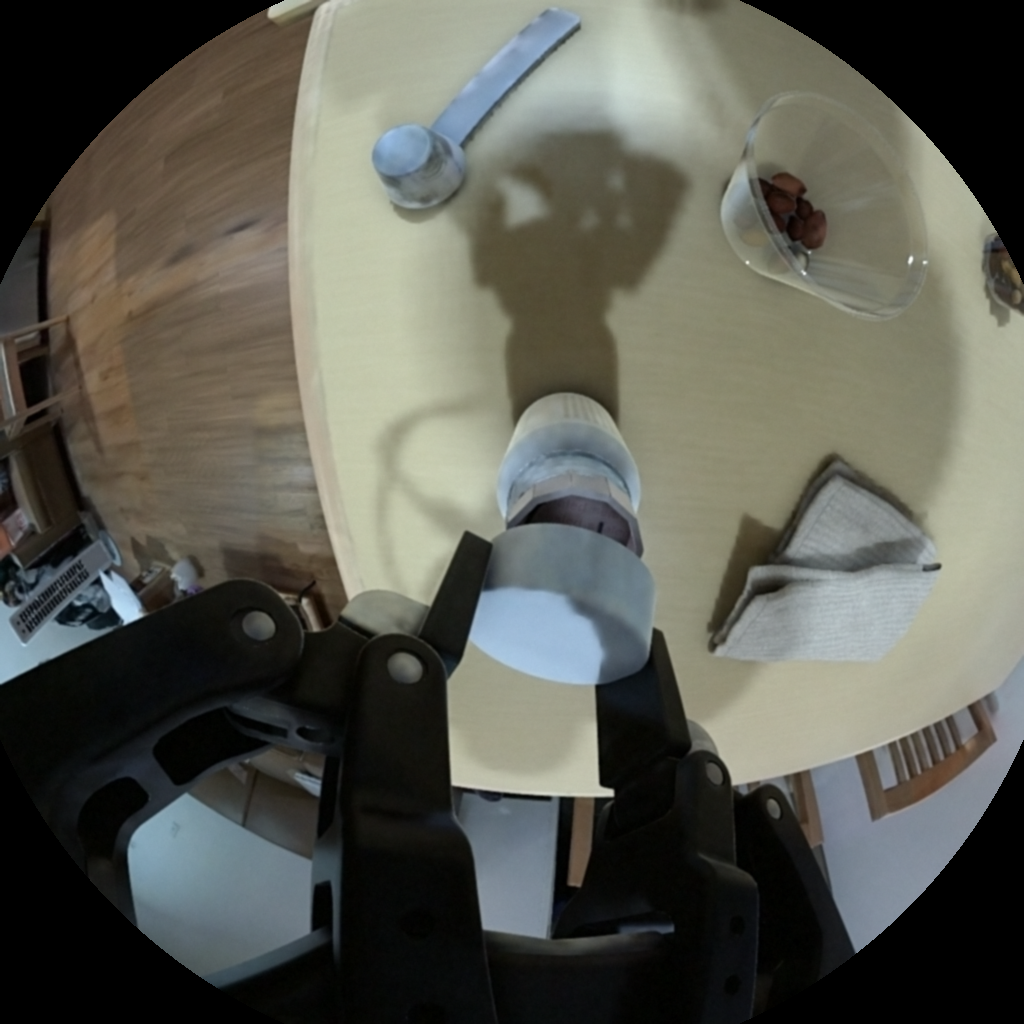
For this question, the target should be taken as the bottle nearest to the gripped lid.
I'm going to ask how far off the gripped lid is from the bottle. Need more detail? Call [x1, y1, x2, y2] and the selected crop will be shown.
[430, 360, 740, 670]
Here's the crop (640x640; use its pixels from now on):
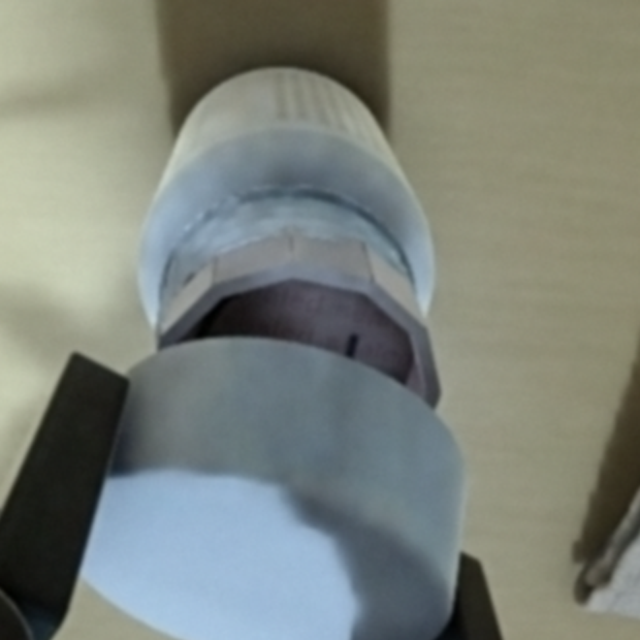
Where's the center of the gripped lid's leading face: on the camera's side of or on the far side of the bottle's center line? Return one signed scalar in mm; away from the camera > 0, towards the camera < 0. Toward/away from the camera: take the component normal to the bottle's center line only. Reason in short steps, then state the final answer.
Leading end at [280, 467], bottle at [295, 399]
Gap along the axis ≈ 11.3 mm
Pushed straight on, it lands at [280, 413]
Its miss has a component of 13.8 px away from the camera
Scale that way ≈ 6.34 px/mm
Offset = 13.8 / 6.34 = 2.2 mm
=> 2.2
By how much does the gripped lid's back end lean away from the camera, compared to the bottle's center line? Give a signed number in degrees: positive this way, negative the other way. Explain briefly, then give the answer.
Leading end at [280, 467]
10 mm back along its center line: [261, 538]
If it were straight, that would be at [280, 524]
The difference has a component of 17.5 px away from the camera
At about 6.5 px/mm, that's 17.5 / 6.5 = 2.7 mm
Its back end leans asin(2.7 / 10) = 16° that way, so its leading end points towards the camera
=> 16
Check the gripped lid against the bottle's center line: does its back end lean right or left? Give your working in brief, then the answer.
Leading end at [280, 467]
10 mm back along its center line: [261, 538]
If it were straight, that would be at [280, 524]
The difference has a component of 20.0 px left
At about 9.05 px/mm, that's 20.0 / 9.05 = 2.2 mm
Its back end leans asin(2.2 / 10) = 13° that way, so its leading end points right
=> left
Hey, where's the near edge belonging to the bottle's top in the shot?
[291, 262]
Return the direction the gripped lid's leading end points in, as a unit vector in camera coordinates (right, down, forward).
[0.30, -0.68, 0.67]
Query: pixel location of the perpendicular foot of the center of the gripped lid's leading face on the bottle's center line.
[297, 452]
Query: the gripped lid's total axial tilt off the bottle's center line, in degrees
20
